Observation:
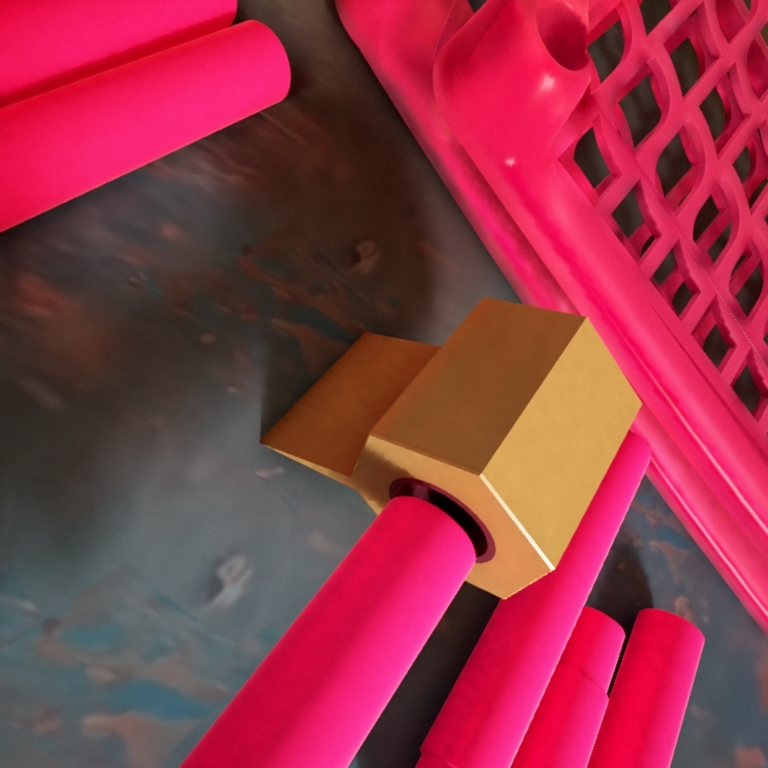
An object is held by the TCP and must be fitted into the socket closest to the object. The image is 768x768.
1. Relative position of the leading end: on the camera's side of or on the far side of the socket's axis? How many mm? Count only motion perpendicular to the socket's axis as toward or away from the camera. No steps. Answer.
camera's side, 0.6 mm
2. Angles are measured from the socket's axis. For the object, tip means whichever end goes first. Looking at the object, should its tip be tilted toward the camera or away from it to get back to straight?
toward
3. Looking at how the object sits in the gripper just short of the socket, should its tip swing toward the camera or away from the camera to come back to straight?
Its tip should swing 4.3° toward the camera.
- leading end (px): [430, 533]
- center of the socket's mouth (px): [440, 521]
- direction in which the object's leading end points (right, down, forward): [0.56, -0.59, 0.58]
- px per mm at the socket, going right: 4.0
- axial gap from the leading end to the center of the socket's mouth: 4.5 mm
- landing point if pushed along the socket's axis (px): [439, 519]
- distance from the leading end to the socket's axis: 0.7 mm
